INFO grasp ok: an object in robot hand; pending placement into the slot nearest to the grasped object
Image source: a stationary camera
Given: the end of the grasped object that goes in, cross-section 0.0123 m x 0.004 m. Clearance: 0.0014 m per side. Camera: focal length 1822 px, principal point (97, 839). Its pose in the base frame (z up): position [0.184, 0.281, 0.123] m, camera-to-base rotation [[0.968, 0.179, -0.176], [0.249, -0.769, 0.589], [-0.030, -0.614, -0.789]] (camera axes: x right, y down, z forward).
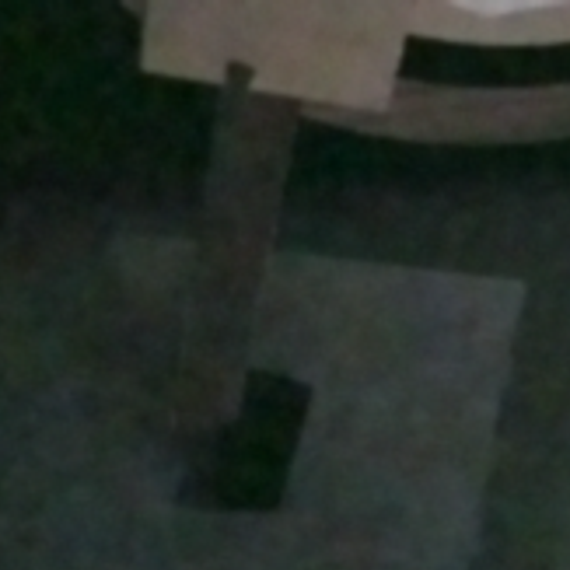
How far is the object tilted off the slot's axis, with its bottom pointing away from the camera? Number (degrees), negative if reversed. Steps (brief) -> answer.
If it were straight, the object would be seen about 52° from end-on
It's seen about 36° from end-on
Its back end leans 52 - 36 = 16° closer to the camera, so its bottom points farther from the camera
=> 16
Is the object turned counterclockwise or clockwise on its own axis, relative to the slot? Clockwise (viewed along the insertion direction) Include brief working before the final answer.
Across its bottom, its midline runs from (180, 379) to (240, 390)
Matched to the slot, that would run from (180, 377) to (240, 392)
So it's rolled about 5° counterclockwise
=> counterclockwise
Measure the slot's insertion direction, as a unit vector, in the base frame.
[0.00, 0.00, -1.00]
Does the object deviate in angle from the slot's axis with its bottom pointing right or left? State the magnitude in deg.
left, 5°
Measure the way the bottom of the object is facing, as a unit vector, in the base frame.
[-0.14, 0.26, -0.96]
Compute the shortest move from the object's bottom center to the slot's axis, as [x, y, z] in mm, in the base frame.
[2.6, 0.1, 0.0]
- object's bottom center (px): (210, 385)
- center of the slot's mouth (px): (247, 439)
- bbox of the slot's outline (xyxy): [176, 365, 311, 511]
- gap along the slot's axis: 4.1 mm
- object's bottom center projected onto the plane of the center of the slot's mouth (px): (209, 435)
